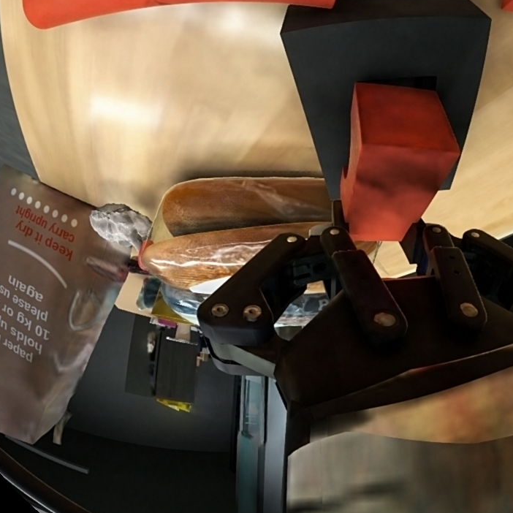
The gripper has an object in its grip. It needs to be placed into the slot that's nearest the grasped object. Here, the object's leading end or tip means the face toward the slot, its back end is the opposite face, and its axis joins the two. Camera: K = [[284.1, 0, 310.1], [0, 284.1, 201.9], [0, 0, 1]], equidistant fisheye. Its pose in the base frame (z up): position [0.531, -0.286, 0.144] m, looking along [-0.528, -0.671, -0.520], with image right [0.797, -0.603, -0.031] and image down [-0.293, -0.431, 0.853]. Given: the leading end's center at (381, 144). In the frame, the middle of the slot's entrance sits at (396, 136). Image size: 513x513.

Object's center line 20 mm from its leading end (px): (385, 174)

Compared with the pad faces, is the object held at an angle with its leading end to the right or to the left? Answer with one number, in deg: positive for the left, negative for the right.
-1.9

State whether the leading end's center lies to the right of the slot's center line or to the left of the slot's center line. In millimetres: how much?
8.9 mm left

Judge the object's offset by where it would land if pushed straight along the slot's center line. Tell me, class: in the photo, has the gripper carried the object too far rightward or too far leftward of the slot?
It has carried it too far leftward.
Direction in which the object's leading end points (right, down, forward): [0.04, -0.85, 0.53]
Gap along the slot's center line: 6.3 mm
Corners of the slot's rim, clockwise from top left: (355, 81), (437, 75), (423, 174), (366, 179)
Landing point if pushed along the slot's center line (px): (379, 135)

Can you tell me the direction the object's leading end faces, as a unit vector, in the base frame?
[0.00, -0.02, -1.00]

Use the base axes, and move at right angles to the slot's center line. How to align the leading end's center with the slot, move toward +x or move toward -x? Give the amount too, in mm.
7.7 mm +x

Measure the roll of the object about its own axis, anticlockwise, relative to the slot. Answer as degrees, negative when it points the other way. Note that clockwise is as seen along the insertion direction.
-12.3
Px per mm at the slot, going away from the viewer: 1.3

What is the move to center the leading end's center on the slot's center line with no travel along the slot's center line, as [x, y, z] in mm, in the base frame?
[7.7, -5.3, 0.0]

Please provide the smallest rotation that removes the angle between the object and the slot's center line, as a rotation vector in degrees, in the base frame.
[1, 0, 0]

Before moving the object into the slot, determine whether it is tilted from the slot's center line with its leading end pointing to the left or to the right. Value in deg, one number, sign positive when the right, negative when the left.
0.5
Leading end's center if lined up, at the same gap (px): (398, 144)
